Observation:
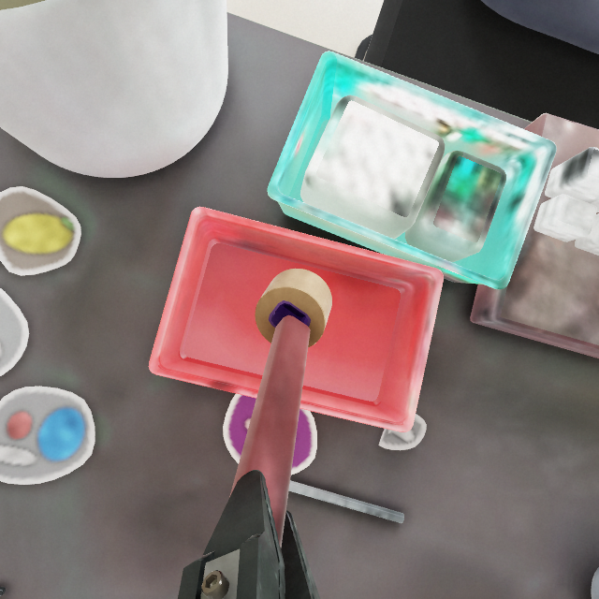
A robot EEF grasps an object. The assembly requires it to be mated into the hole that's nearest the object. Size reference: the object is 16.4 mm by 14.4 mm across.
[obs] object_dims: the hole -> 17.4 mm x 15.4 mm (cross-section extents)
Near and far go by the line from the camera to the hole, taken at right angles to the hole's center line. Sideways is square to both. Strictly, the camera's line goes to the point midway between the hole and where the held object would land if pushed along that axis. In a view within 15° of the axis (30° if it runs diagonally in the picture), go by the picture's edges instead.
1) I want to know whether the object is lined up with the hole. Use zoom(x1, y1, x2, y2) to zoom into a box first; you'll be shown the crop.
zoom(210, 270, 360, 420)
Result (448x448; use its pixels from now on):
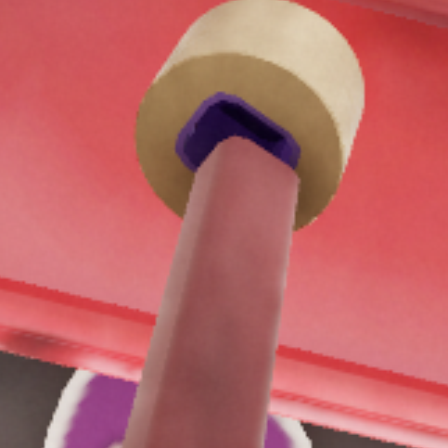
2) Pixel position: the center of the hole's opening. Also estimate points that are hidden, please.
(237,150)
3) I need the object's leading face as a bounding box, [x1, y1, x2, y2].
[195, 136, 298, 225]
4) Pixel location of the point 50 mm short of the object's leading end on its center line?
(209,362)
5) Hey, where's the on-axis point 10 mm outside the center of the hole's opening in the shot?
(224,177)
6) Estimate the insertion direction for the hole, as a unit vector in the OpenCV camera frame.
[0.20, -0.42, 0.89]
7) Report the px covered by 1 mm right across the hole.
5.7
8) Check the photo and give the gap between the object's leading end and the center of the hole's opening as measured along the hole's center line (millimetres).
2.8 mm
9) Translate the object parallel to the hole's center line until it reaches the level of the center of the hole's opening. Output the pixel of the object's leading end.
(249,173)
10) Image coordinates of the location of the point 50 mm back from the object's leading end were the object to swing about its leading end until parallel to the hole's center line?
(171,349)
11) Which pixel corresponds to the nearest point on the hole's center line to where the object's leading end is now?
(233,157)
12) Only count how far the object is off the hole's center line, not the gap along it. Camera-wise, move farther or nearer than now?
Nearer
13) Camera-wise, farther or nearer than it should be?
Farther
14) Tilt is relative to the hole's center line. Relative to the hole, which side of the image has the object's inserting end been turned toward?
Left
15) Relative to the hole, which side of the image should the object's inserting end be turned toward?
Right
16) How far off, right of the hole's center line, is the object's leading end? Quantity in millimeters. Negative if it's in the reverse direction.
+3.8
